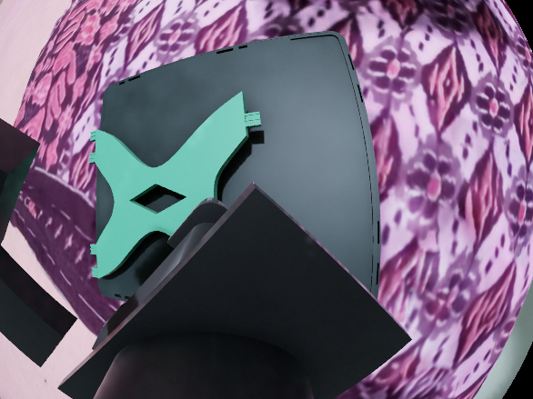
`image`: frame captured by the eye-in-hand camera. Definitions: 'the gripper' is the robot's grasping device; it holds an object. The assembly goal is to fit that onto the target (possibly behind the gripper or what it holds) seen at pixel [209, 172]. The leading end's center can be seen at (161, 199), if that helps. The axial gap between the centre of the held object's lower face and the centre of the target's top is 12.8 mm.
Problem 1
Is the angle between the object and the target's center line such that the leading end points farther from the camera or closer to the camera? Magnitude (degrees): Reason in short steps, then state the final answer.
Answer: If it were straight, the object would be seen about 33° from end-on
It's seen about 34° from end-on
Its back end leans 34 - 33 = 1° farther from the camera, so its leading end points closer to the camera
Answer: closer, 1°

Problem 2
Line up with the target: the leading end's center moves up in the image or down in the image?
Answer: up

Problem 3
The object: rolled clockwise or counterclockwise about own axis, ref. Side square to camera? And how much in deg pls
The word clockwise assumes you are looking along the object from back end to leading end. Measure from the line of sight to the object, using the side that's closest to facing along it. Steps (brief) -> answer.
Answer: Across its leading end, its midline runs from (160, 113) to (165, 288)
Square to the camera, that would run from (168, 111) to (157, 286)
So it's rolled about 6° counterclockwise
Answer: counterclockwise, 6°

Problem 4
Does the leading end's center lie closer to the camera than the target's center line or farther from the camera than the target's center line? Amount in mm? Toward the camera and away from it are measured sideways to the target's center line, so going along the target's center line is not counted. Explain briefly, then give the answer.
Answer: Leading end at (161, 199), target at (209, 172)
Gap along the axis ≈ 12.8 mm
Pushed straight on, it lands at (171, 200)
Its miss has a component of 30.0 px farther from the camera
Scale that way ≈ 1.25 px/mm
Offset = 30.0 / 1.25 = 24.0 mm
Answer: farther, 24.0 mm

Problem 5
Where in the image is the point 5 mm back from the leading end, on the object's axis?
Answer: (157, 198)

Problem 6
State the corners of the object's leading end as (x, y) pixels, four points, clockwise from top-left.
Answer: (94, 132), (258, 92), (268, 298), (96, 275)

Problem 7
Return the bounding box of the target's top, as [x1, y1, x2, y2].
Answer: [98, 29, 375, 321]

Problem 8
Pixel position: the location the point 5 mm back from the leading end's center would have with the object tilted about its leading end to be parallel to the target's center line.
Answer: (157, 198)
